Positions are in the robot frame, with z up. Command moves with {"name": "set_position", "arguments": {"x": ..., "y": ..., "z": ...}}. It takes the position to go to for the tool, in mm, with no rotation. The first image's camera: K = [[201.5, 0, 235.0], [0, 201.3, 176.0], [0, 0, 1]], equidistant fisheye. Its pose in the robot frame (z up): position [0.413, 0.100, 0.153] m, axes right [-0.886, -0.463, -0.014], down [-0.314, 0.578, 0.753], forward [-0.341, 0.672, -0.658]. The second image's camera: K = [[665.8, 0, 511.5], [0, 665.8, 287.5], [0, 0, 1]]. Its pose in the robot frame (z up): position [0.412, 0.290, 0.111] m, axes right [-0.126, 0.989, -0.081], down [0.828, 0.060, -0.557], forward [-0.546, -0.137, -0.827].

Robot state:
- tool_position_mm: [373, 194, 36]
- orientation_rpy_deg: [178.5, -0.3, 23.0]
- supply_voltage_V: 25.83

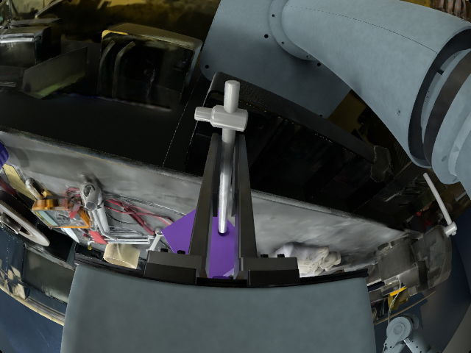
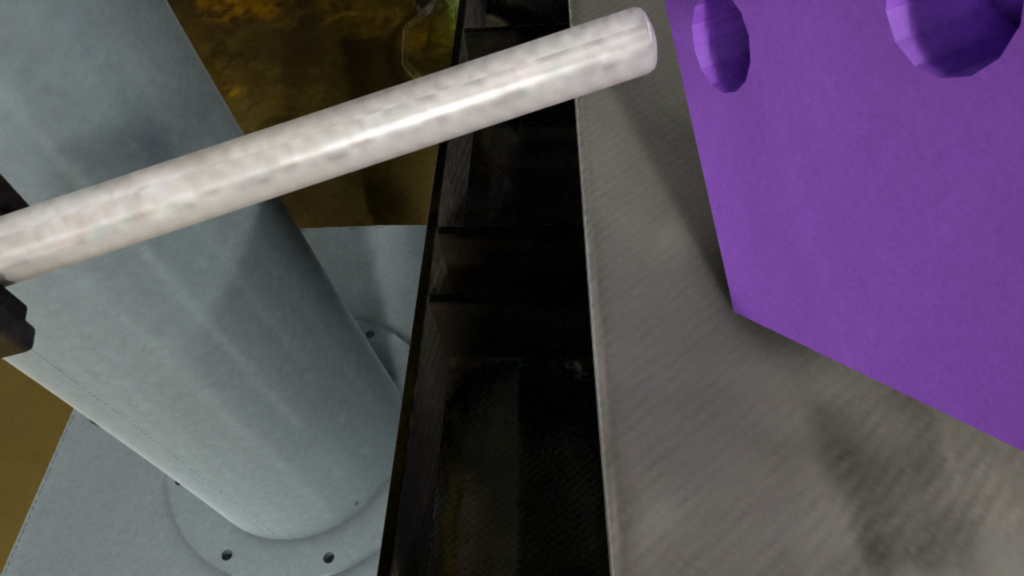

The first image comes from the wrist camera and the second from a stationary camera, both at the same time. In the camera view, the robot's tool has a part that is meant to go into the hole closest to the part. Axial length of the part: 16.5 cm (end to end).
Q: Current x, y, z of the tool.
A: [373, 194, 36]
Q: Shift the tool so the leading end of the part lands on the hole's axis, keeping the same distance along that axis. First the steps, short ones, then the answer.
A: Now at [373, 194, 36]
Move by [0, 0, -5]
x: 373 + 0 = 373
y: 194 + 0 = 194
z: 36 - 5 = 31
So: {"name": "set_position", "arguments": {"x": 373, "y": 194, "z": 31}}
